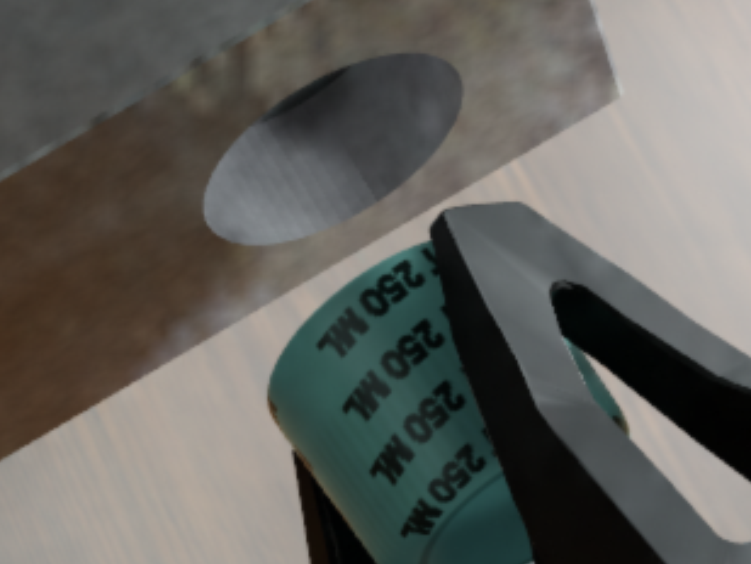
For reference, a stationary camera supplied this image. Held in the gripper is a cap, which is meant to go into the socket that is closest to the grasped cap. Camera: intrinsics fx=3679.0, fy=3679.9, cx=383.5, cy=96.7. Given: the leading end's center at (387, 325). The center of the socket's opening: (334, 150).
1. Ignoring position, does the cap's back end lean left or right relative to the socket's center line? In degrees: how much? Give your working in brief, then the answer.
Leading end at (387, 325)
20 mm back along its center line: (480, 458)
If it were straight, that would be at (471, 465)
The difference has a component of 11.0 px right
At about 9.0 px/mm, that's 11.0 / 9.0 = 1.2 mm
Its back end leans asin(1.2 / 20) = 3° that way, so its leading end points left
=> 3° right
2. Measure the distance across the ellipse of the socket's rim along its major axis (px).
293
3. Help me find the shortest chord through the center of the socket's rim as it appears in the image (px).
137
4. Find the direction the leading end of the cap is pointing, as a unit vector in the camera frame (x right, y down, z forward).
[-0.52, -0.71, 0.48]
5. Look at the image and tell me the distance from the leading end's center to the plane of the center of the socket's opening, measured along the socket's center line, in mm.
22.1
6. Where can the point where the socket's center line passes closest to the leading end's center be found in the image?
(424, 297)
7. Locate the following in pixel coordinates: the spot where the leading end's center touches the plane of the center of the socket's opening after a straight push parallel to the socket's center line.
(298, 178)
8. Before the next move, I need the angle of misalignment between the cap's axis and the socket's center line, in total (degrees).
4
